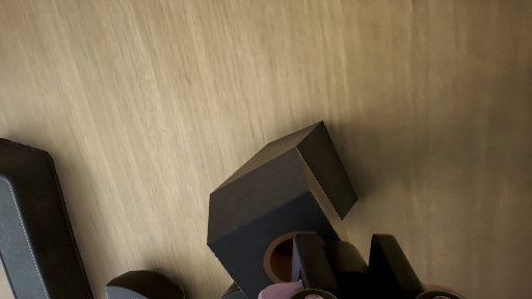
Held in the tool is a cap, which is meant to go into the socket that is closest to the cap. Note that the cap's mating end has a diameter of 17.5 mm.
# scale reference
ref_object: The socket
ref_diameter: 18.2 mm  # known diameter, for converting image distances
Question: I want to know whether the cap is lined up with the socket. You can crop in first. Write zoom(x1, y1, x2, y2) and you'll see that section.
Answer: zoom(230, 89, 440, 299)
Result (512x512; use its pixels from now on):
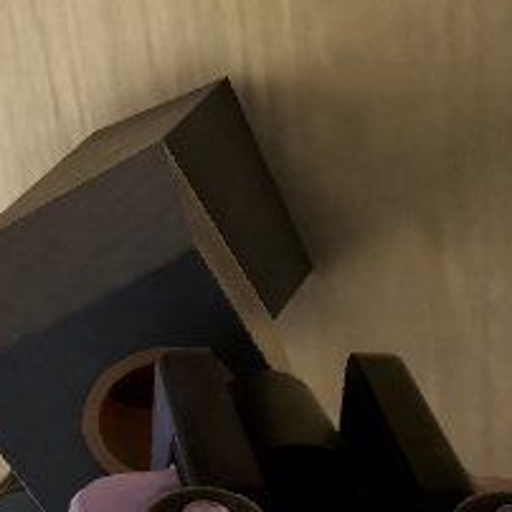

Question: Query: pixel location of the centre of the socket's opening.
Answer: (165,418)

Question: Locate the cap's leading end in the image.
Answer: (263,423)

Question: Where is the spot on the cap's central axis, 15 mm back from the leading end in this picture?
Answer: (283,482)

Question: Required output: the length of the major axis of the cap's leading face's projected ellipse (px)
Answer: 121 px

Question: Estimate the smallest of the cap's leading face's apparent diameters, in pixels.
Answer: 107 px

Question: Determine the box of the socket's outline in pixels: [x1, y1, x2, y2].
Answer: [97, 360, 231, 474]

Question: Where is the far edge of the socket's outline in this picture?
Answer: (180,472)

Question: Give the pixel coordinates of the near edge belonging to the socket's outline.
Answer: (149,363)

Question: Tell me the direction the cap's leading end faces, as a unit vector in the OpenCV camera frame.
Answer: [-0.04, -0.28, 0.96]

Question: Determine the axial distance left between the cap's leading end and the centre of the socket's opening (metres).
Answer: 0.0078 m

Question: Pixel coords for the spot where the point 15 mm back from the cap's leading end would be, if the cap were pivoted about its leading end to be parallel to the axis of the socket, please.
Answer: (286,494)

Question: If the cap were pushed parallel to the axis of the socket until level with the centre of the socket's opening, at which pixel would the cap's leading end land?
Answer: (252,390)

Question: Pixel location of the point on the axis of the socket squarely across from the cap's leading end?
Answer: (172,452)

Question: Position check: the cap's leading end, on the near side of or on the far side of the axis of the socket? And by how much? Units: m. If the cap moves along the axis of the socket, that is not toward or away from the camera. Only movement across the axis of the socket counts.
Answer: near side, 0.0009 m

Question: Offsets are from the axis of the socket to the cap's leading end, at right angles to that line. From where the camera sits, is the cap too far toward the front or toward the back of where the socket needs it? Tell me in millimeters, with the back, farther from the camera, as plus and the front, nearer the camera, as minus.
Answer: -0.9 mm

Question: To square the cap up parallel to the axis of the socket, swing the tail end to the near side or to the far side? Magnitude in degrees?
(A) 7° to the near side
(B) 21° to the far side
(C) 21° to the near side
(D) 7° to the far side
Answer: D

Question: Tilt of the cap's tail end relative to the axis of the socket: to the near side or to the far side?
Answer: near side
